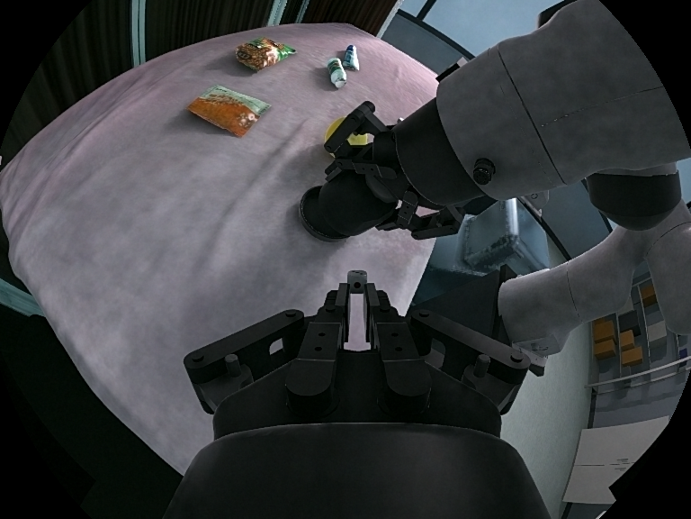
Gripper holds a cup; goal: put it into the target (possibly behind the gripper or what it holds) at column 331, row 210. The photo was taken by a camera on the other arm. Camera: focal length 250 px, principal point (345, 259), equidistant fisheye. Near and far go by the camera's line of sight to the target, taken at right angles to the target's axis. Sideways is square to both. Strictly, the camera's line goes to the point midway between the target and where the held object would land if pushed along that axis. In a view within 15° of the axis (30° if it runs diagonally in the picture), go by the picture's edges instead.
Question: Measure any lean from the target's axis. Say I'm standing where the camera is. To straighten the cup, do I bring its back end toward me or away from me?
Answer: Away
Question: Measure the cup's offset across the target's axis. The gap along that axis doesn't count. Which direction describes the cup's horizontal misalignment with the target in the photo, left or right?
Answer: Right
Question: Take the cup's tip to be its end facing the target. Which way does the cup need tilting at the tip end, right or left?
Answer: Right
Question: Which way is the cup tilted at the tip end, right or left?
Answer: Left
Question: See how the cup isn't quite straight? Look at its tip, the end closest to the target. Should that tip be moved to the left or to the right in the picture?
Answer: Right
